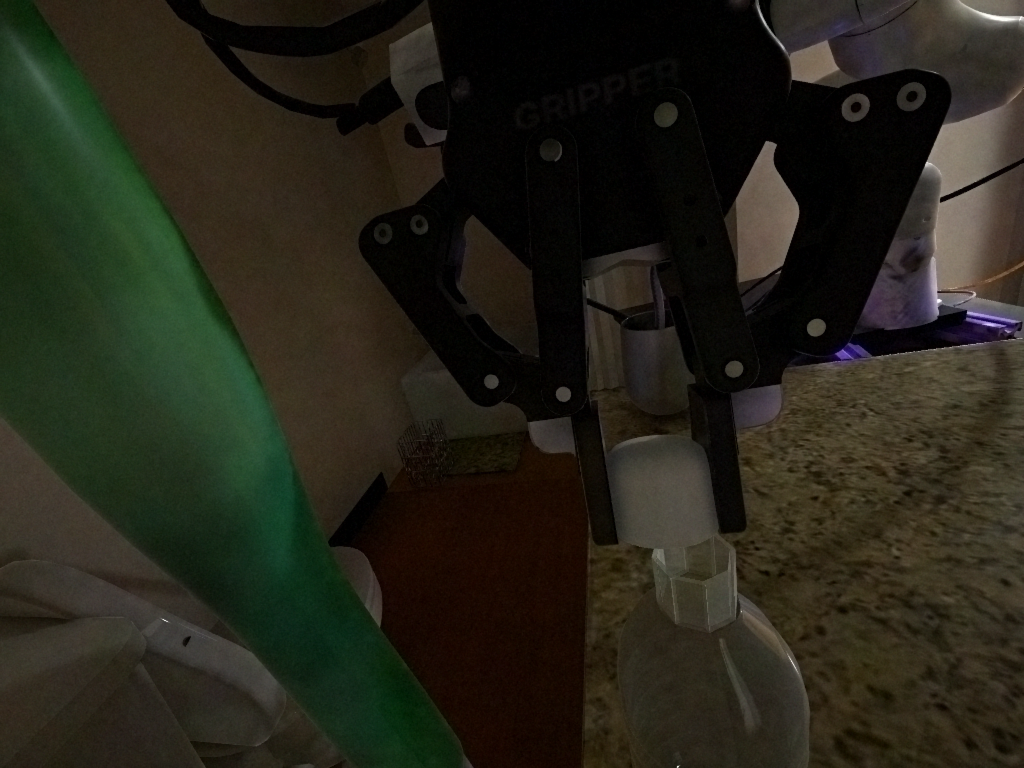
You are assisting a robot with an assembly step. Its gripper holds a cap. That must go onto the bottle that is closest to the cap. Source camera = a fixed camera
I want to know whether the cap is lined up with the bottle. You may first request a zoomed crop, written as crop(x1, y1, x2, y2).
crop(540, 420, 810, 690)
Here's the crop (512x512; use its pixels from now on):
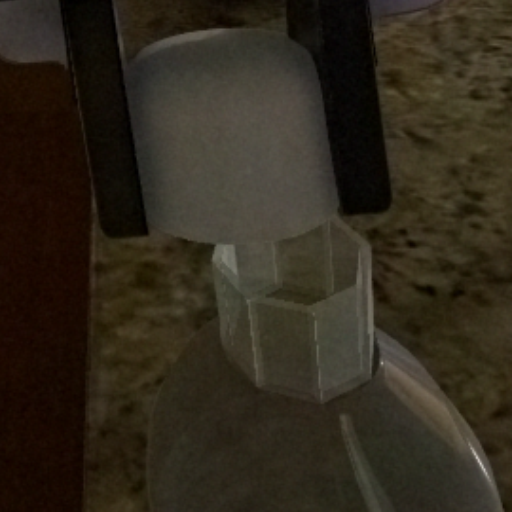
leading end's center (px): (235, 197)
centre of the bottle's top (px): (289, 252)
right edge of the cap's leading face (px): (341, 193)
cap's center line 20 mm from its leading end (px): (215, 67)
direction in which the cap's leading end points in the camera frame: [0.18, 0.98, 0.11]
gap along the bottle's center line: 12.9 mm
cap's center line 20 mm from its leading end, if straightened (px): (221, 83)
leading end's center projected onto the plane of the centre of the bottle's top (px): (243, 263)
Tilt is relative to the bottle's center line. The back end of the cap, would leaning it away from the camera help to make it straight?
No
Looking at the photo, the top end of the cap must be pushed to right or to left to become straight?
right
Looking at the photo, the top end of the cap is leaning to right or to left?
left
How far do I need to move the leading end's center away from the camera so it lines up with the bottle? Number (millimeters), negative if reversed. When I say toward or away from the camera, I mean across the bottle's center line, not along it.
+2.5
